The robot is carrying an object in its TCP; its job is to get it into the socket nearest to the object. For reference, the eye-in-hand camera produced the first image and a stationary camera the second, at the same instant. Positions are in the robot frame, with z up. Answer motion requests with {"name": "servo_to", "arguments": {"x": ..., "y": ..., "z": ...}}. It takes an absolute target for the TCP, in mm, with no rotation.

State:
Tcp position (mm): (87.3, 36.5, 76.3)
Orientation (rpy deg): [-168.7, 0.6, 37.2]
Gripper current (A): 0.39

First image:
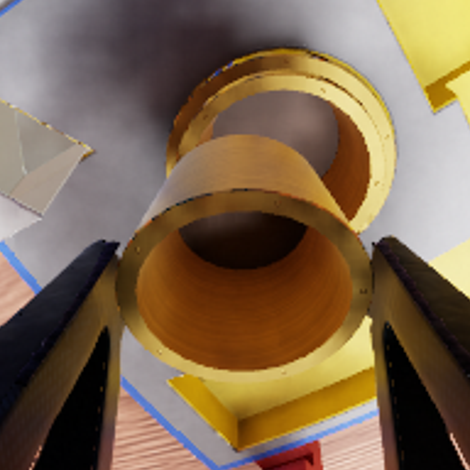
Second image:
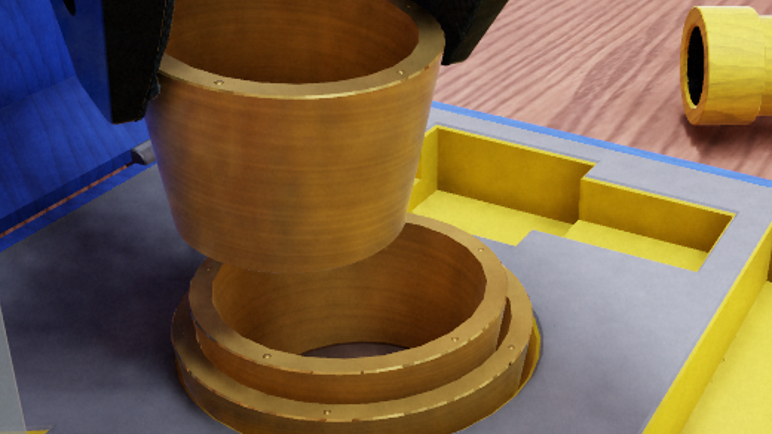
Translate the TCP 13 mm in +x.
{"name": "servo_to", "arguments": {"x": 100.3, "y": 36.5, "z": 76.3}}

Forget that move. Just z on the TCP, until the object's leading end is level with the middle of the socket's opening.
{"name": "servo_to", "arguments": {"x": 87.3, "y": 36.5, "z": 61.2}}
